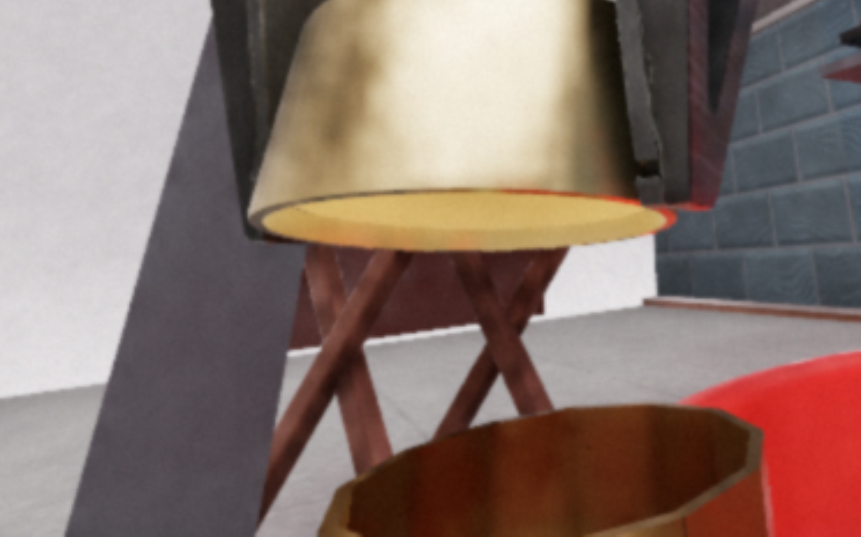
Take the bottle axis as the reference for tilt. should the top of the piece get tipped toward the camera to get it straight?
yes
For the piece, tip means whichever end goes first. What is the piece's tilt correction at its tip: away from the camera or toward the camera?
The tip needs 6° away from the camera.
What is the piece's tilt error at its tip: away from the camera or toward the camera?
The tip is off by 6° toward the camera.
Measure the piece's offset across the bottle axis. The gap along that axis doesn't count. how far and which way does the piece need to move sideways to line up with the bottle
9.1 mm right
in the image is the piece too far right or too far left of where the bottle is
too far left
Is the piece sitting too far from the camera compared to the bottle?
Yes
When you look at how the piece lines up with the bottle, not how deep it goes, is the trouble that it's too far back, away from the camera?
Yes
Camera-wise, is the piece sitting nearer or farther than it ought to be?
farther
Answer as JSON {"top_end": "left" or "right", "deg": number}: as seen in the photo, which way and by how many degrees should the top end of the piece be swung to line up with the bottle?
{"top_end": "left", "deg": 3}
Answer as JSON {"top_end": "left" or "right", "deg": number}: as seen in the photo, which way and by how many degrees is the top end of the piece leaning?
{"top_end": "right", "deg": 3}
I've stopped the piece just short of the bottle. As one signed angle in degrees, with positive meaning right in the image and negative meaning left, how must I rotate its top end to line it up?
-3°
